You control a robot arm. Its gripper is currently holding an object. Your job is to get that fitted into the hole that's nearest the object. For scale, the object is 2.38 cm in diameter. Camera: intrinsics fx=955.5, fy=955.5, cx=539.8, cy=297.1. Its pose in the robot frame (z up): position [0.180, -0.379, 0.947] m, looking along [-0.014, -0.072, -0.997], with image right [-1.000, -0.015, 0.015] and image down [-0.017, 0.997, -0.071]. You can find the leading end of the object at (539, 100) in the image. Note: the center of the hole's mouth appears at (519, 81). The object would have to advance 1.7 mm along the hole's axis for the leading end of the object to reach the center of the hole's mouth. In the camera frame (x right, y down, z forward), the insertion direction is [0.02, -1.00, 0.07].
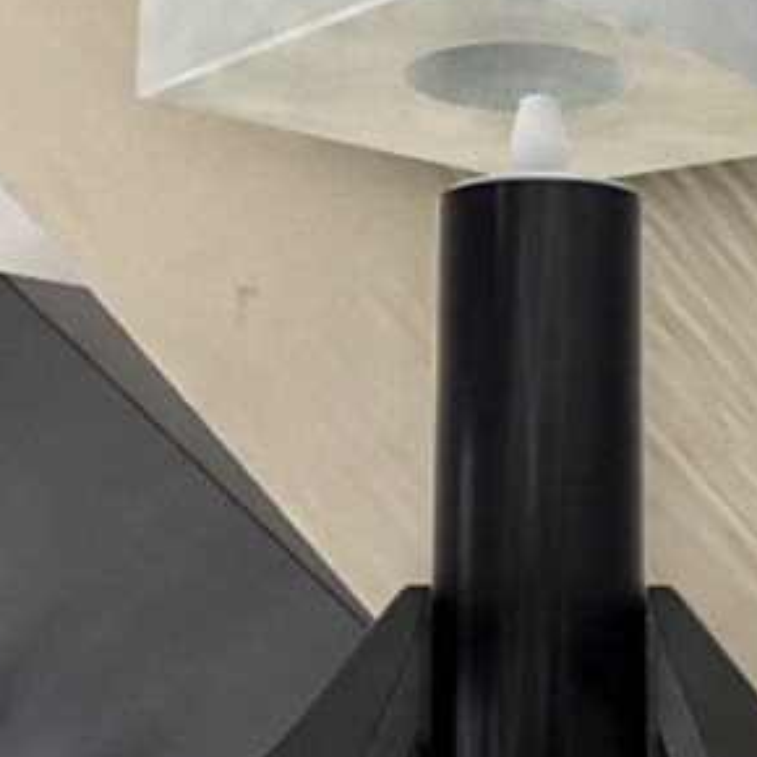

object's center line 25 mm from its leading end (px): (539, 313)
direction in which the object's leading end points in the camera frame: [0.00, -1.00, 0.10]
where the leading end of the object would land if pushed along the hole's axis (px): (540, 86)

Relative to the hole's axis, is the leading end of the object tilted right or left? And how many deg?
1 degree left

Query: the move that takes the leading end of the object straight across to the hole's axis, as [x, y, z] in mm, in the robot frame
[2.3, 0.0, 1.9]

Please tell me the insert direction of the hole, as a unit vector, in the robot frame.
[0.00, -1.00, 0.00]

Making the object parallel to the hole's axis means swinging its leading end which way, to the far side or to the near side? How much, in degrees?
1 degree to the near side

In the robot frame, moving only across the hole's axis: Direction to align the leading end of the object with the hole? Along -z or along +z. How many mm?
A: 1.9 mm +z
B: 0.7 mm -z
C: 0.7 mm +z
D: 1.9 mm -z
A
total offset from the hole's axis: 3.0 mm
